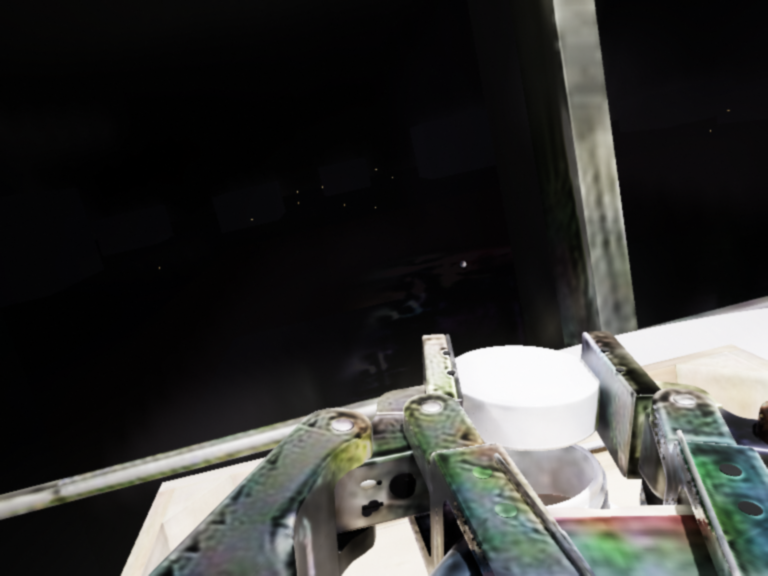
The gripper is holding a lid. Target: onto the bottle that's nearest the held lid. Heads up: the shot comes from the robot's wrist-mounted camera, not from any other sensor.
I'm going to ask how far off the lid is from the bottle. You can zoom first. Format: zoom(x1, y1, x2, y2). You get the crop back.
zoom(370, 296, 650, 576)
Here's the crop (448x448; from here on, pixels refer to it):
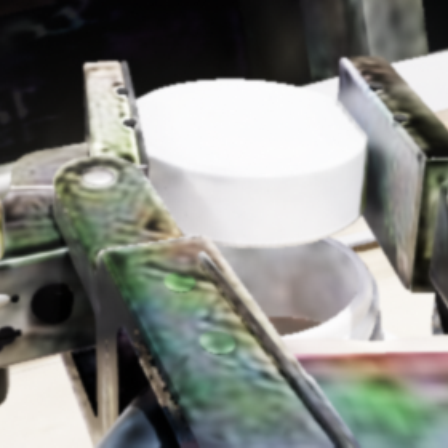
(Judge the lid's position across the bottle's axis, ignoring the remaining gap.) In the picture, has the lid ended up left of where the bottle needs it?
Yes
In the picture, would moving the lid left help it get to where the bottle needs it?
No
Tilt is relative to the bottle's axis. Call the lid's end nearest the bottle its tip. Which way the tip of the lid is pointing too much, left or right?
It points too much to the left.
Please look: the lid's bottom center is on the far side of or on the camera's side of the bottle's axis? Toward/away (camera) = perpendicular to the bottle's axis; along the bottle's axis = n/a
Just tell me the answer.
Far side
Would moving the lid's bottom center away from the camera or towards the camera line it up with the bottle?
Towards
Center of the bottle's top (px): (259, 278)
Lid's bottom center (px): (240, 186)
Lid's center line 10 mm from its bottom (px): (241, 130)
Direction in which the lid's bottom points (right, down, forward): [0.04, 0.97, 0.26]
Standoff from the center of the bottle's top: 15 mm
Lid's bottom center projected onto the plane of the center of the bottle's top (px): (253, 268)
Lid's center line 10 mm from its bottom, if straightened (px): (231, 131)
